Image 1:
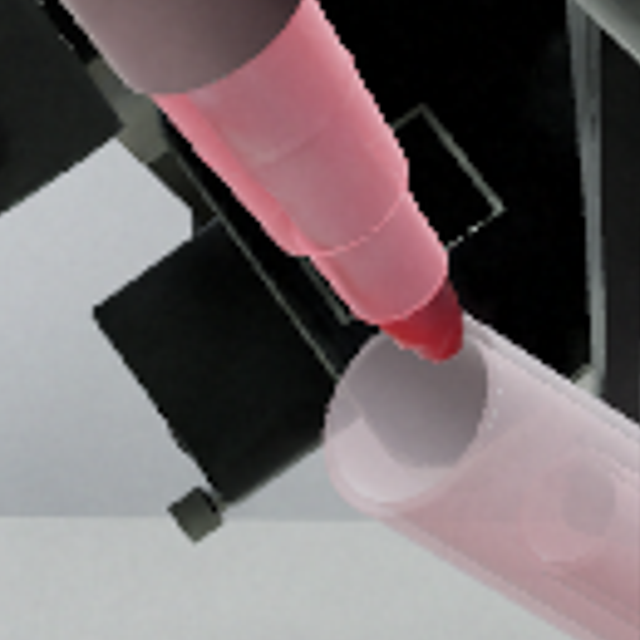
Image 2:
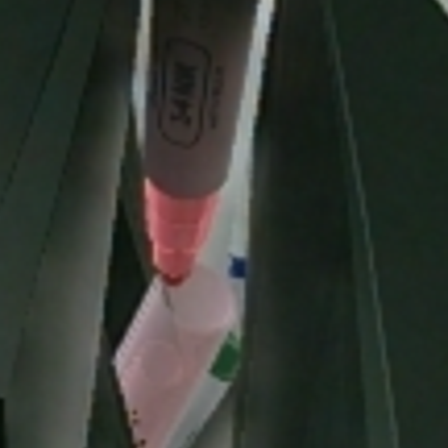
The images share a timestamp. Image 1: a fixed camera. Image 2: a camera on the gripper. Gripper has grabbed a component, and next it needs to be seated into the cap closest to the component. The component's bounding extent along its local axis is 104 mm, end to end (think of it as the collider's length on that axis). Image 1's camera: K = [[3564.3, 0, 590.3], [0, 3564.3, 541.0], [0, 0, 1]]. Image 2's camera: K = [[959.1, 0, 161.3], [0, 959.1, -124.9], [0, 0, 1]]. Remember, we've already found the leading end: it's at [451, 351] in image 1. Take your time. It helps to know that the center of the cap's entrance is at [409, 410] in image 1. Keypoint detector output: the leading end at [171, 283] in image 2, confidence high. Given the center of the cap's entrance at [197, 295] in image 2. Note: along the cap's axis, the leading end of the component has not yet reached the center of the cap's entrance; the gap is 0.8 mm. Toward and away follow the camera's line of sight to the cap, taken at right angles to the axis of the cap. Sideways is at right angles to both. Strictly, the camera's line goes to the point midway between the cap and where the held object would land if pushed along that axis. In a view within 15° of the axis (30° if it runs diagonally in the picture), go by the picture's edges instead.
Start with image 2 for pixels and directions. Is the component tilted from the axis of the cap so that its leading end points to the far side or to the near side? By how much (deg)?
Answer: 14° to the far side

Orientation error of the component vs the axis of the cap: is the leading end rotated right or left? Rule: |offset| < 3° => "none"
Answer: right

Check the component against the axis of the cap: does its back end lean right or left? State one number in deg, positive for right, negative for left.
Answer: -11
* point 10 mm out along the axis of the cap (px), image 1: [298, 341]
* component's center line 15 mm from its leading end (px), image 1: [321, 167]
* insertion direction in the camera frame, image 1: [0.57, 0.35, 0.75]
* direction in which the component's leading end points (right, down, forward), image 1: [0.44, 0.62, 0.66]
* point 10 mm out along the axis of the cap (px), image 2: [222, 248]
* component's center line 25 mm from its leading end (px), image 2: [183, 172]
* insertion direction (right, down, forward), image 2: [-0.33, 0.84, 0.43]
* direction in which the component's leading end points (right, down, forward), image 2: [-0.06, 0.81, 0.58]
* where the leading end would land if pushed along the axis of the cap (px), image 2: [169, 286]
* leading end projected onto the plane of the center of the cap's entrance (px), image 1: [460, 357]

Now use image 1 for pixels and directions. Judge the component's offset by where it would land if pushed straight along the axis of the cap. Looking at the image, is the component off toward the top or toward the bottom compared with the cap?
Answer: It's off toward the top of the image.

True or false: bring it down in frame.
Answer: True
